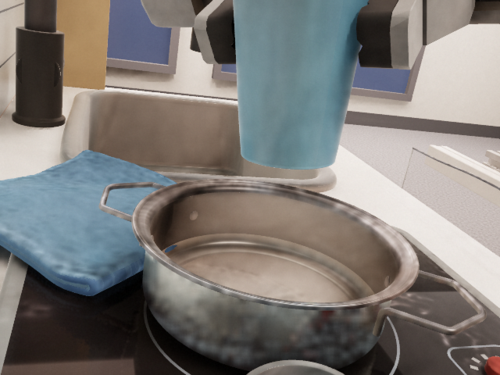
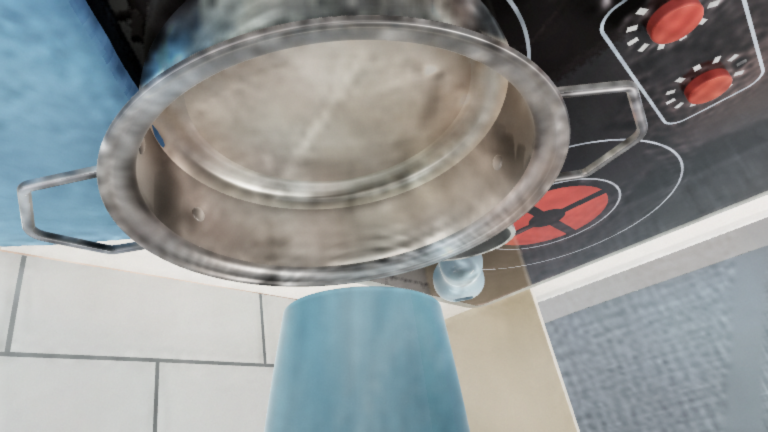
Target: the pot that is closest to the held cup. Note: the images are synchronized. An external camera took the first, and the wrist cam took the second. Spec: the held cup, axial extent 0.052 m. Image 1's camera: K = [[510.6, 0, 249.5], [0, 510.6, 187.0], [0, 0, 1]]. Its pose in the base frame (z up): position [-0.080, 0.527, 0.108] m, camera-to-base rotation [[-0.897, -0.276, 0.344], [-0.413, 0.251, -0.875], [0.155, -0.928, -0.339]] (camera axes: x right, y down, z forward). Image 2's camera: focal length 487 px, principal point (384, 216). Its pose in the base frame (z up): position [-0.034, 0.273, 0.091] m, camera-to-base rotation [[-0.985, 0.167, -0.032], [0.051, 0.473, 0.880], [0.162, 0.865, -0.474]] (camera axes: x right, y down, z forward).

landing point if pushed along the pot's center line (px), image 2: (346, 201)
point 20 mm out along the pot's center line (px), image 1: (282, 174)

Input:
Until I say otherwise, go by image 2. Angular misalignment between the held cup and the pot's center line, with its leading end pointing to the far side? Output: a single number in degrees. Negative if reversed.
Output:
0

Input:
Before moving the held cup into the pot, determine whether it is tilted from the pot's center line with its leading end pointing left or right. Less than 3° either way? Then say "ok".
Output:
right

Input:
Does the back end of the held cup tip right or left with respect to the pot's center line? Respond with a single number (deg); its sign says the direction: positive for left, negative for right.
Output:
6
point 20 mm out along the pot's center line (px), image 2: (354, 281)
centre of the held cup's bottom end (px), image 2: (362, 313)

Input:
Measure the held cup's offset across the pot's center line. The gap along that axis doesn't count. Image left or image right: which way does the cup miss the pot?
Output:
Image right

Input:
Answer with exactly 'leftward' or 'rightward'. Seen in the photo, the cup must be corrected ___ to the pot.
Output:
leftward
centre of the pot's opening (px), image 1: (272, 226)

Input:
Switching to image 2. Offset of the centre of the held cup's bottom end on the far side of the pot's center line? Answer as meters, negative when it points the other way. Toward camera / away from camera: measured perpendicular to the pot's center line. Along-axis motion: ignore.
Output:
0.0007
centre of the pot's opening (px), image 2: (342, 200)
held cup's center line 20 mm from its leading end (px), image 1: (292, 97)
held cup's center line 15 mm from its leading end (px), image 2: (365, 390)
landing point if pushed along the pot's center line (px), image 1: (274, 228)
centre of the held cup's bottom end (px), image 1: (287, 157)

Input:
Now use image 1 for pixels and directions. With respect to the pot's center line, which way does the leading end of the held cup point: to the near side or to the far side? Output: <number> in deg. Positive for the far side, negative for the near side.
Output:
-2

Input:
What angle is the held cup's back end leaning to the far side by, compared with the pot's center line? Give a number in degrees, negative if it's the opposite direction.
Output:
2

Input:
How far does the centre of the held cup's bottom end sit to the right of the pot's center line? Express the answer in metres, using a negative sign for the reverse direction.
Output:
0.0006
